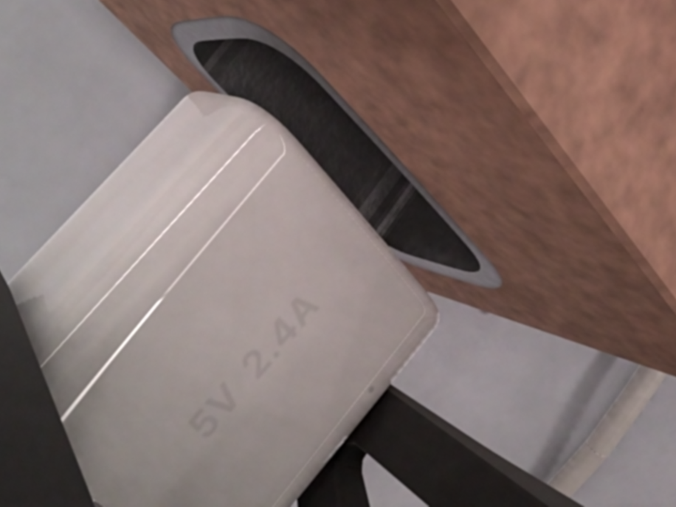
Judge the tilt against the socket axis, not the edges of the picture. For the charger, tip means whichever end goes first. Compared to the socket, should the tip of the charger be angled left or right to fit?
Left.

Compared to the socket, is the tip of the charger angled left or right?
Right.

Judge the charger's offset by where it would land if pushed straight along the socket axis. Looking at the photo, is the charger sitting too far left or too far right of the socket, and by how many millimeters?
Too far right, 1.9 mm

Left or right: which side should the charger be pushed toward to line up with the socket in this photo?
left

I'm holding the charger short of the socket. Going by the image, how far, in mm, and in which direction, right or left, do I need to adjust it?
1.9 mm, left

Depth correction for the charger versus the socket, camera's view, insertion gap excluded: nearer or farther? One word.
nearer
